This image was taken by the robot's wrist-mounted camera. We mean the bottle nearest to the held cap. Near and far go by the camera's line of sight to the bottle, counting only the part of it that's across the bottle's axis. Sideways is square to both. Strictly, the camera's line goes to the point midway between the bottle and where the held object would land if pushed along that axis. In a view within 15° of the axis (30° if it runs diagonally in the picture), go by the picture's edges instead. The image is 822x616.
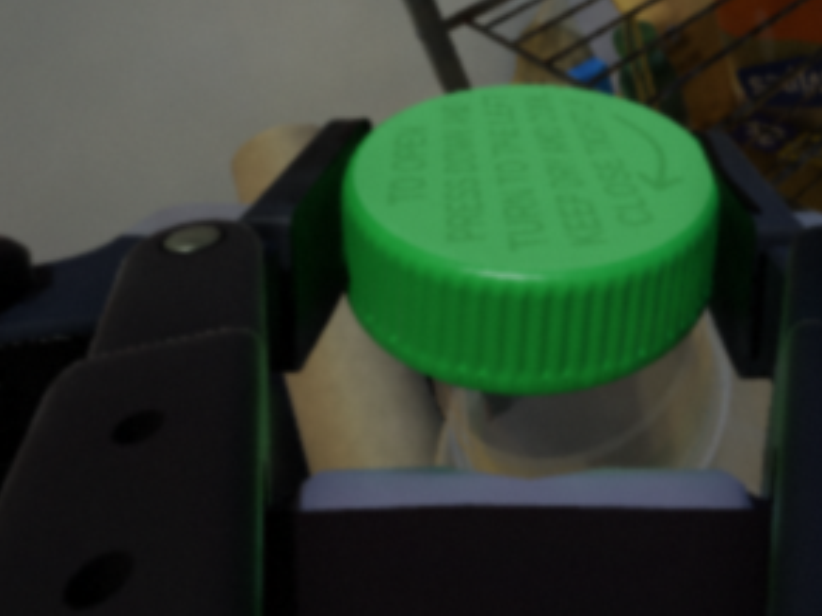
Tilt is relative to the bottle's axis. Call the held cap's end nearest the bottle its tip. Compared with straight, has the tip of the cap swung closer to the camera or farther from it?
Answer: closer
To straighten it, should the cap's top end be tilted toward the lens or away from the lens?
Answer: Toward the lens, 3 degrees.
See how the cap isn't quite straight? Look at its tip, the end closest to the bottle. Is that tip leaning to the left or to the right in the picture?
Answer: Left
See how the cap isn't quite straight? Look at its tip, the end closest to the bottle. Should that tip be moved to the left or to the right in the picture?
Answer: Right
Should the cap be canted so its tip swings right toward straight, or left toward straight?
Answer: Right
